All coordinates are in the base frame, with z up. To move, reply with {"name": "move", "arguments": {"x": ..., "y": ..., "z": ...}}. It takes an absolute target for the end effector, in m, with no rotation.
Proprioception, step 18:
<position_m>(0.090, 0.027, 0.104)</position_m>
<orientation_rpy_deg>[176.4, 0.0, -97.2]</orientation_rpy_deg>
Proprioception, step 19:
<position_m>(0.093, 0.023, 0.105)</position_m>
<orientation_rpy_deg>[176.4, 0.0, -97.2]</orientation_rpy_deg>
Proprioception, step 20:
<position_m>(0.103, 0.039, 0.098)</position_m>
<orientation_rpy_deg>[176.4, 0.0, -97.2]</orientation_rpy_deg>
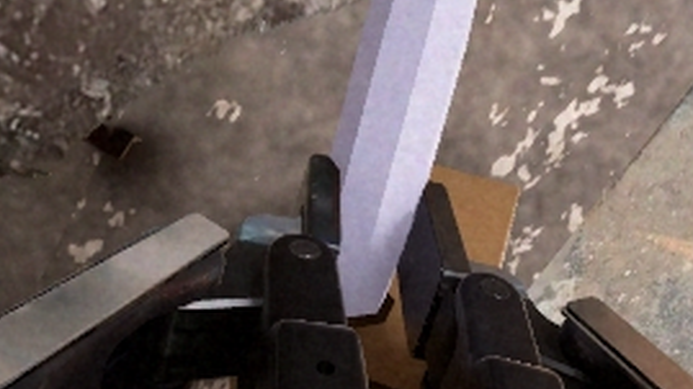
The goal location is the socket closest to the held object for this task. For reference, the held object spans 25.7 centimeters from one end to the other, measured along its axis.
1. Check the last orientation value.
[176.4, 0.0, -97.2]

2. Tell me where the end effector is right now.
(0.103, 0.039, 0.098)

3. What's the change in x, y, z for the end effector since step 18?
(0.013, 0.012, -0.006)

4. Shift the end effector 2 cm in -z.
{"name": "move", "arguments": {"x": 0.103, "y": 0.039, "z": 0.078}}
